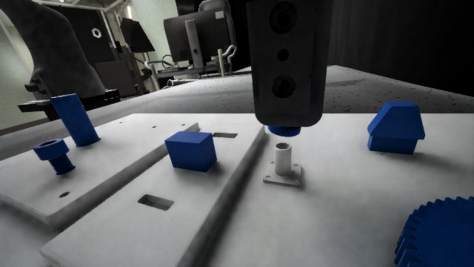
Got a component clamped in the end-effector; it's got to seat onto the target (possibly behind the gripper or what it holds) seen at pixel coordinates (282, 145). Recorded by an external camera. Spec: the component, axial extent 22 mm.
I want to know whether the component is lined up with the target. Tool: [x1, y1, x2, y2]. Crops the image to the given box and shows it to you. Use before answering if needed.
[230, 90, 330, 190]
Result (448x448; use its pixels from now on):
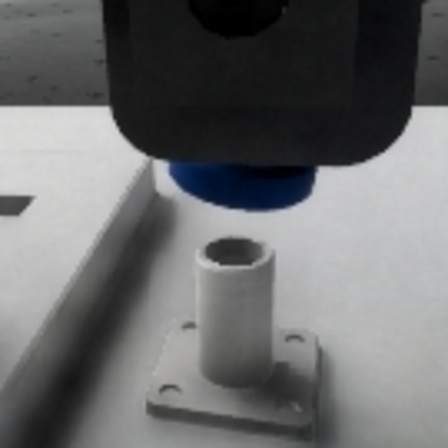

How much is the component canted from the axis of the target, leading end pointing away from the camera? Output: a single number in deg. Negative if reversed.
1

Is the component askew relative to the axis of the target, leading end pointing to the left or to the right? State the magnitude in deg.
9 degrees left

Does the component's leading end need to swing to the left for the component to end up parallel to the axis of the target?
No

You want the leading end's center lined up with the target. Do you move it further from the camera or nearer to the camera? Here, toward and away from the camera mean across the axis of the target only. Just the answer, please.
Further

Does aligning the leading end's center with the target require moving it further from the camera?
Yes

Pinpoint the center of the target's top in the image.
x=234, y=251

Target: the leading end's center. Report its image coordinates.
x=238, y=179

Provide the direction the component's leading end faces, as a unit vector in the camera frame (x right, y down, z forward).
[-0.03, 0.89, 0.46]

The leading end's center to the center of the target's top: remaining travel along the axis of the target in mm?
10.1 mm

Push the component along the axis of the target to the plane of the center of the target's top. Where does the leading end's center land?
x=238, y=269
